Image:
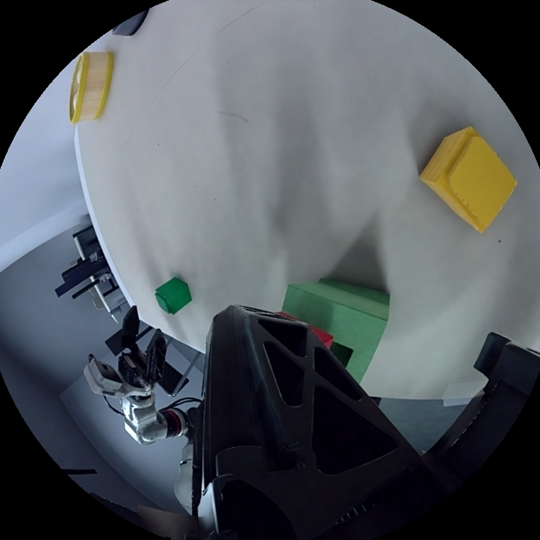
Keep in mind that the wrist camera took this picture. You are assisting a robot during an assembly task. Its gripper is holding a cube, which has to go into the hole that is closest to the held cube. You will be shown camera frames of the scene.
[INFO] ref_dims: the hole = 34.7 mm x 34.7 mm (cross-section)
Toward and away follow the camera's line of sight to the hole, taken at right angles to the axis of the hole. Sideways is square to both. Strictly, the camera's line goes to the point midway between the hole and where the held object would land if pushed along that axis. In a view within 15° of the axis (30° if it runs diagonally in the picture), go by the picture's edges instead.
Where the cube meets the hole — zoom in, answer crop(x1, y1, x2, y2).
crop(230, 250, 430, 450)
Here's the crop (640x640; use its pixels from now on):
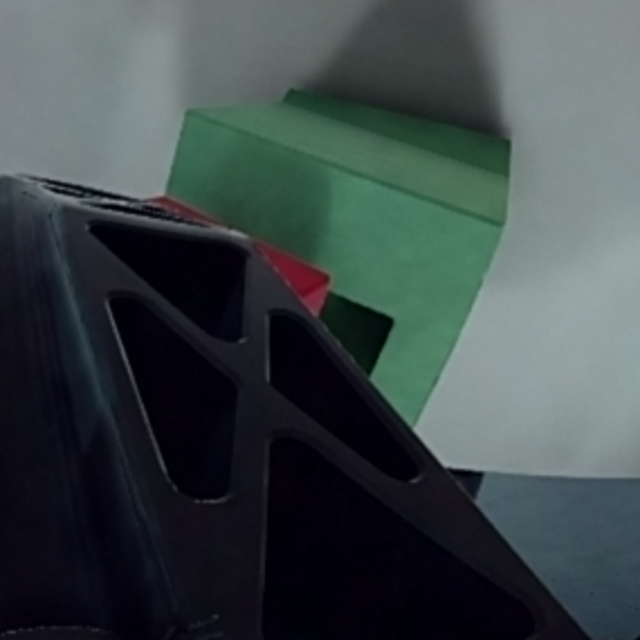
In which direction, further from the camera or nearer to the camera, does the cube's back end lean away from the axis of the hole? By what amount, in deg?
further, 1 deg
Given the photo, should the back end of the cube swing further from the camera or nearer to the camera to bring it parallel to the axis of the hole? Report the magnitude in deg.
nearer, 1 deg
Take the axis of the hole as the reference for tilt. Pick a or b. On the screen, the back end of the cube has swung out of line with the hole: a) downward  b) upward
b
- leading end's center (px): (211, 321)
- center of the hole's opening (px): (263, 365)
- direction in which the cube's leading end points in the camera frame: [0.63, 0.07, 0.77]
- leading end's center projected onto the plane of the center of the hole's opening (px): (230, 308)
